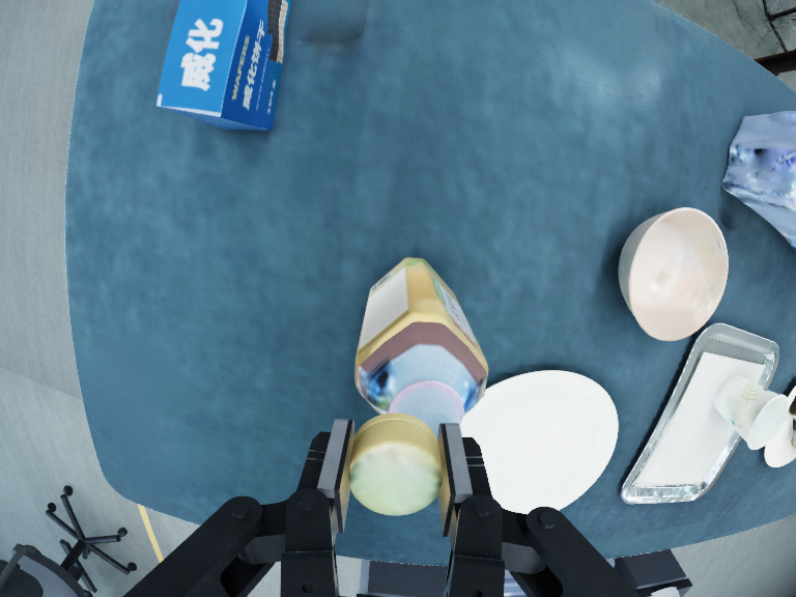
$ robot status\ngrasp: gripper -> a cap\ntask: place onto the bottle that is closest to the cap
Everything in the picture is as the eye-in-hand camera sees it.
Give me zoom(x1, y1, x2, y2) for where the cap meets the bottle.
zoom(270, 300, 530, 560)
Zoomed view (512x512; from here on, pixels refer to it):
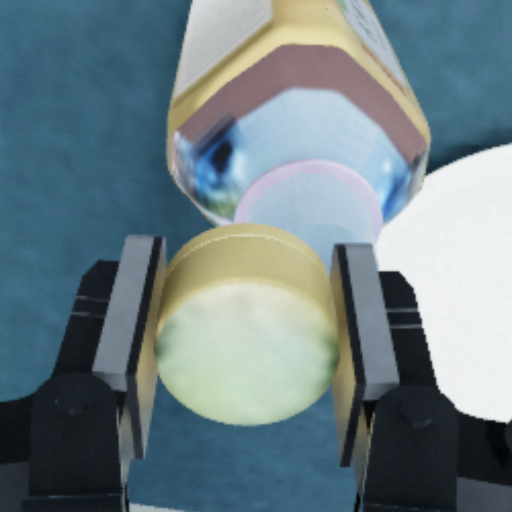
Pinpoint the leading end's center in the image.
(246, 295)
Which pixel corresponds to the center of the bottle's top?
(314, 277)
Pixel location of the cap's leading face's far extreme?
(251, 362)
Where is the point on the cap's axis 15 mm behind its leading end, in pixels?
(246, 339)
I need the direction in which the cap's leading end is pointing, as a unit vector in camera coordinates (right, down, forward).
[0.00, -0.17, 0.99]
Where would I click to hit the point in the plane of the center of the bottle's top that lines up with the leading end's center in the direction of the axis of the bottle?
(247, 256)
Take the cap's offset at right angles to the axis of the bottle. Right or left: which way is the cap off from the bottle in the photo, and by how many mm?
Left, 14 mm
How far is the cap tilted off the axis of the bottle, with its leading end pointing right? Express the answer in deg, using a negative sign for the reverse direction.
-0.6
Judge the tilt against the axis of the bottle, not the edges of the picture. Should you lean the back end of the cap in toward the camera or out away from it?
away
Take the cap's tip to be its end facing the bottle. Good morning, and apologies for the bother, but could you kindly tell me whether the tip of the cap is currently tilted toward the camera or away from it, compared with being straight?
Away
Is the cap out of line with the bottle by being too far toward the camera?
Yes
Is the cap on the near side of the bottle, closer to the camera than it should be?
Yes
